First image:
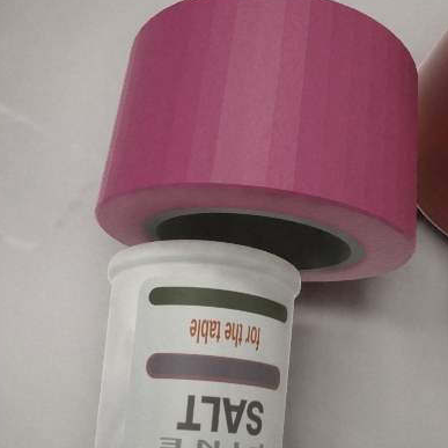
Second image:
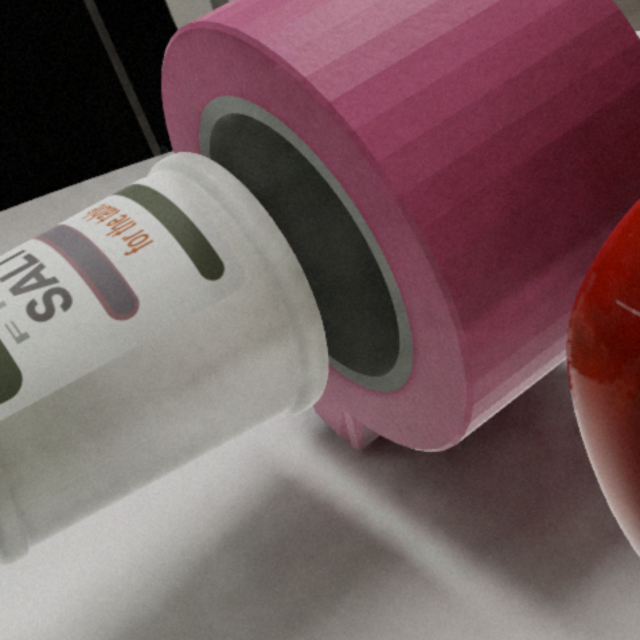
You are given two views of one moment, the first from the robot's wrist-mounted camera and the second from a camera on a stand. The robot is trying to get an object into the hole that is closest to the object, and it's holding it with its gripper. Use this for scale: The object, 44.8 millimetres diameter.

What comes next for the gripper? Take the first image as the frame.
Swing the object's rear end 3° to the left and 5° further from the camera, pivoting on its leading end. Move the object 10.1 mm to the right and 4.0 mm nearer to the camera. Then push it straight in.
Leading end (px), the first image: (206, 270)
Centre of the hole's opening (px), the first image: (252, 245)
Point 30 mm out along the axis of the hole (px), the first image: (236, 379)
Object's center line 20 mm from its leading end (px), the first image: (197, 357)
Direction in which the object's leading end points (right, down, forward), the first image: [0.07, -0.91, 0.42]
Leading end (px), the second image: (243, 279)
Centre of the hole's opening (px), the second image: (298, 248)
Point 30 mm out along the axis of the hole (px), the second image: (130, 357)
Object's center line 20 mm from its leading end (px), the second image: (135, 340)
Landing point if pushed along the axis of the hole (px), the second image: (275, 258)
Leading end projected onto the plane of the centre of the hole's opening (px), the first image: (210, 244)
